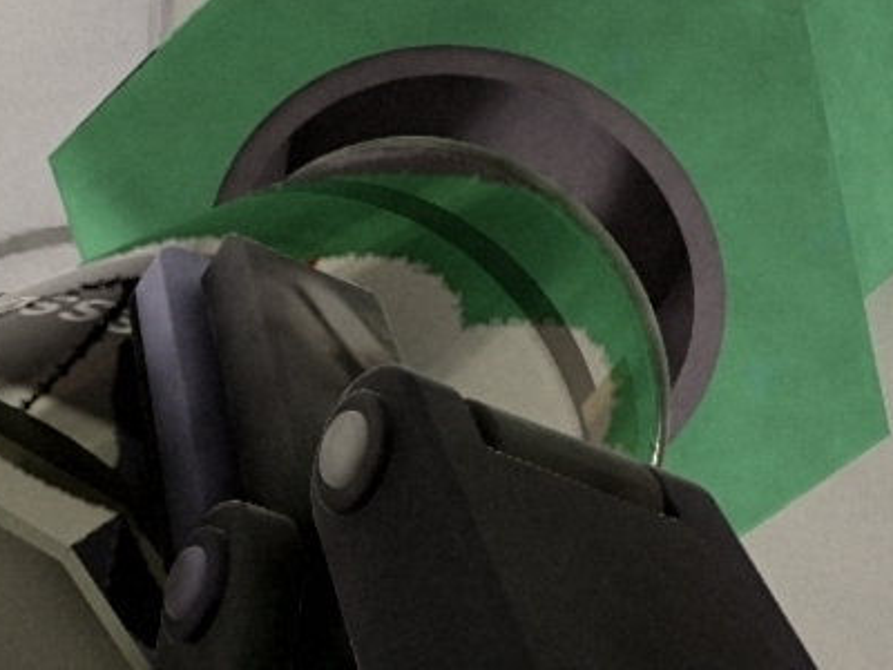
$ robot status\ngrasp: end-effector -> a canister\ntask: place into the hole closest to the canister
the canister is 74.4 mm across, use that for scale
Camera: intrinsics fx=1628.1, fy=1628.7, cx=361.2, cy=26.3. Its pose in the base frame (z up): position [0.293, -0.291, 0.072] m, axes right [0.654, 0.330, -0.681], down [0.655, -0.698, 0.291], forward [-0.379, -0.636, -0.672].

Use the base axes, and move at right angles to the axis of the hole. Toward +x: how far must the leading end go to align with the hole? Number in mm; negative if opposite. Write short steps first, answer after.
Move to the right ≈ 0.6 mm, along [0.85, 0.18, -0.50]
Move further from the camera ≈ -0.5 mm, along [0.32, -0.93, 0.20]
x: 0.6 × 0.85 + -0.5 × 0.32 = 0.4 mm
Final answer: 0.4
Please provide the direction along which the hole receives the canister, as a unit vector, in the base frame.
[-0.43, -0.32, -0.84]
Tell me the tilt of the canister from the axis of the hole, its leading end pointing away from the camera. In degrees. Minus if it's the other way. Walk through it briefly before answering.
Leading end at (429, 376)
50 mm back along its center line: (292, 491)
If it were straight, that would be at (369, 577)
The difference has a component of 47.5 px nearer to the camera
At about 6.74 px/mm, that's 47.5 / 6.74 = 7.0 mm
Its rear end leans asin(7.0 / 50) = 8° that way, so its leading end points further from the camera
Final answer: 8
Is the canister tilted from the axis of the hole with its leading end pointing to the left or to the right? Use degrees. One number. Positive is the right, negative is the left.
14
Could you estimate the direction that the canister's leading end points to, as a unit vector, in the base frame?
[-0.16, -0.40, -0.90]
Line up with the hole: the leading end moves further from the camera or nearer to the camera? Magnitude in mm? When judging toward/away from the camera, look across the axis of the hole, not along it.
Nearer, 0.5 mm
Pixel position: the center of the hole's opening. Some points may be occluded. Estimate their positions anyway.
(457, 294)
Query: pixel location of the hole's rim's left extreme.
(237, 225)
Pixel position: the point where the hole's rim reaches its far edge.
(401, 484)
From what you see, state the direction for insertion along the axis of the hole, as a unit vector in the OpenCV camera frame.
[0.19, -0.30, 0.94]
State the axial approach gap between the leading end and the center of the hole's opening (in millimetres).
27.3 mm
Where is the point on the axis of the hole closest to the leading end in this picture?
(433, 375)
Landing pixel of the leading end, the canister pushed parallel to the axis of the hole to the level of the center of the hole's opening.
(453, 295)
